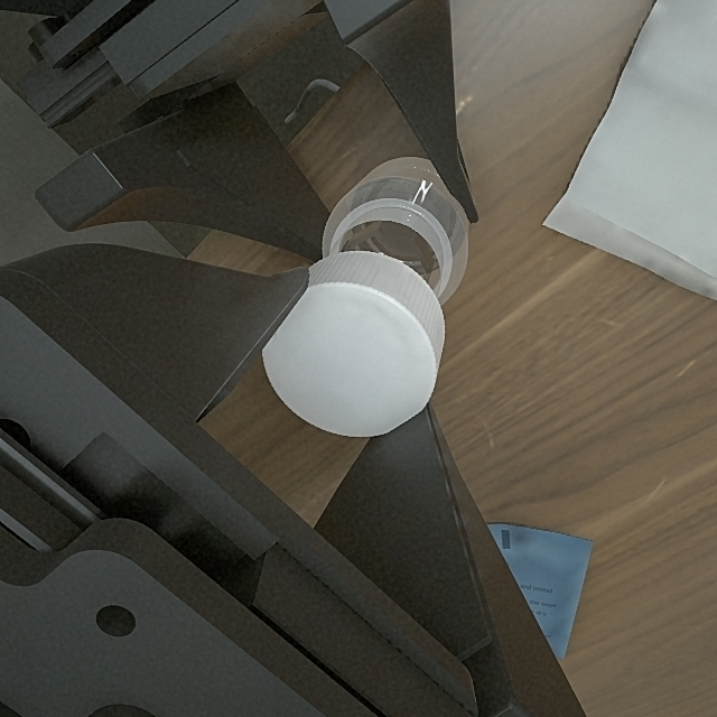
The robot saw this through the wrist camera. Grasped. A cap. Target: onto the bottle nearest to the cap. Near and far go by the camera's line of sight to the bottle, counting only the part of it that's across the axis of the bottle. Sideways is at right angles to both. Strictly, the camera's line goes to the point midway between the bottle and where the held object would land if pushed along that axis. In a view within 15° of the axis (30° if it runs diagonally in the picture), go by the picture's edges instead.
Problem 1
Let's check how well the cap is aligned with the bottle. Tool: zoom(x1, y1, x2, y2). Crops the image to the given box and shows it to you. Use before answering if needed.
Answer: zoom(240, 150, 510, 420)
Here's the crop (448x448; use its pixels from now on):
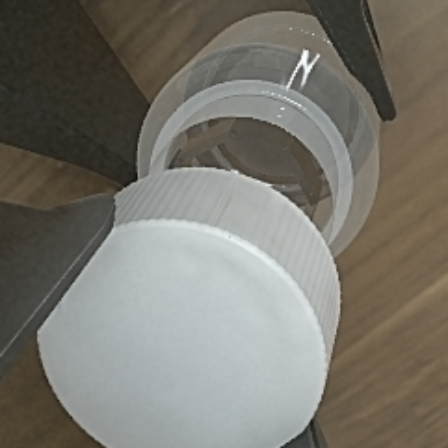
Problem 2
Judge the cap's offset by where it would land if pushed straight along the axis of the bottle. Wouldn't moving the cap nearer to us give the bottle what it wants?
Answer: Yes
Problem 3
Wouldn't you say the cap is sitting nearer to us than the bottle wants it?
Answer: No
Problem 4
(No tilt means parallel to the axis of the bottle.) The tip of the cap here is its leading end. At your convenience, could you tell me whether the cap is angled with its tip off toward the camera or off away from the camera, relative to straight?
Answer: Toward
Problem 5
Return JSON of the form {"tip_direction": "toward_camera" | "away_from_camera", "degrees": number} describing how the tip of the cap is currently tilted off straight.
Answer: {"tip_direction": "toward_camera", "degrees": 5}
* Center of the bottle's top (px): x=238, y=208
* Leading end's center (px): x=206, y=293
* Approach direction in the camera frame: [0.17, -0.43, 0.89]
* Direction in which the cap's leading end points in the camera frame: [0.21, -0.50, 0.84]
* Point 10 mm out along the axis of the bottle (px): x=230, y=228
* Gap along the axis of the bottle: 32.1 mm
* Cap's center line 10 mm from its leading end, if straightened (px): x=194, y=323
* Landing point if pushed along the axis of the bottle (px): x=237, y=220
